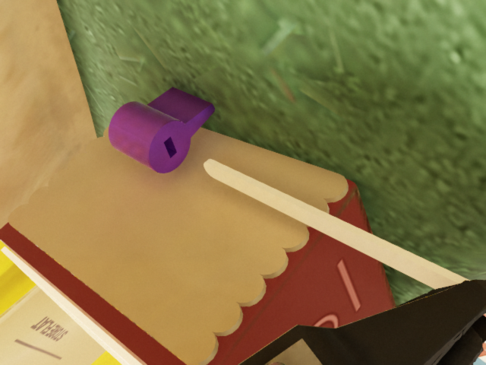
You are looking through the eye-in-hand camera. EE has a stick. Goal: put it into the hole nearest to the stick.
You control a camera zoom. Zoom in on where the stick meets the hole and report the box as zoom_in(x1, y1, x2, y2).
zoom_in(110, 100, 290, 280)
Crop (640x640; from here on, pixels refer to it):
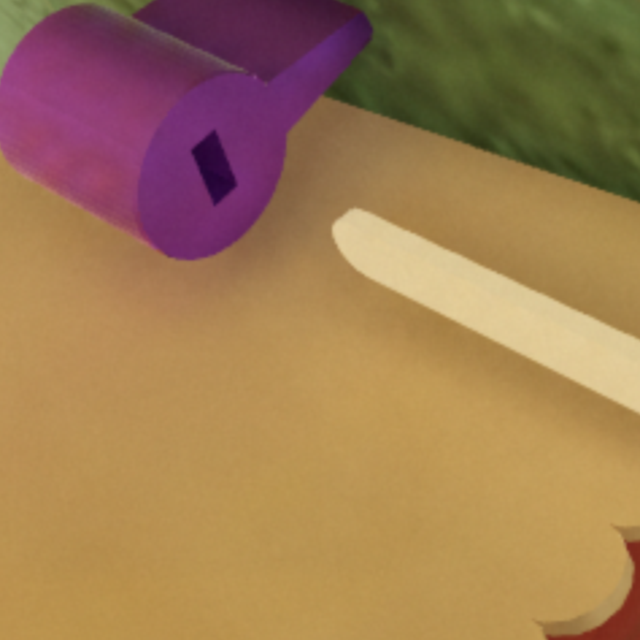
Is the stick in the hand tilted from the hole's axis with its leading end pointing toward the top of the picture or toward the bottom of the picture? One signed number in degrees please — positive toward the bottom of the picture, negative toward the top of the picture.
1
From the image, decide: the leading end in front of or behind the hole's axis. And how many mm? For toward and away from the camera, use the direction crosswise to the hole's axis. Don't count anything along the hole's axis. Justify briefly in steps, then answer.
Leading end at (342, 232), hole at (214, 168)
Gap along the axis ≈ 12.9 mm
Pushed straight in, it lands at (239, 179)
Its miss has a component of 27.5 px away from the viewer
Scale that way ≈ 7.63 px/mm
Offset = 27.5 / 7.63 = 3.6 mm
=> behind, 3.6 mm
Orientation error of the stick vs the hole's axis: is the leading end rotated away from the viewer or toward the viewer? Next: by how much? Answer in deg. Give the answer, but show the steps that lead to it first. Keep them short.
Leading end at (342, 232)
30 mm back along its center line: (600, 358)
If it were straight, that would be at (619, 374)
The difference has a component of 22.0 px toward the viewer
At about 6.42 px/mm, that's 22.0 / 6.42 = 3.4 mm
Its rear end leans asin(3.4 / 30) = 7° that way, so its leading end points away from the viewer
=> away, 7°
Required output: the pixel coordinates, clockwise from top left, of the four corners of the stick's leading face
(325, 216), (342, 203), (358, 248), (342, 260)
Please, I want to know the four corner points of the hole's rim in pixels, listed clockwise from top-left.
(190, 150), (215, 128), (237, 185), (214, 206)
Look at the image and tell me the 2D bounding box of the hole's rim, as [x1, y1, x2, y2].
[190, 128, 237, 206]
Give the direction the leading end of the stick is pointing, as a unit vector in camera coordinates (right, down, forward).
[-0.69, -0.33, 0.64]
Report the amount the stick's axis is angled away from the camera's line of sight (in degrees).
46°
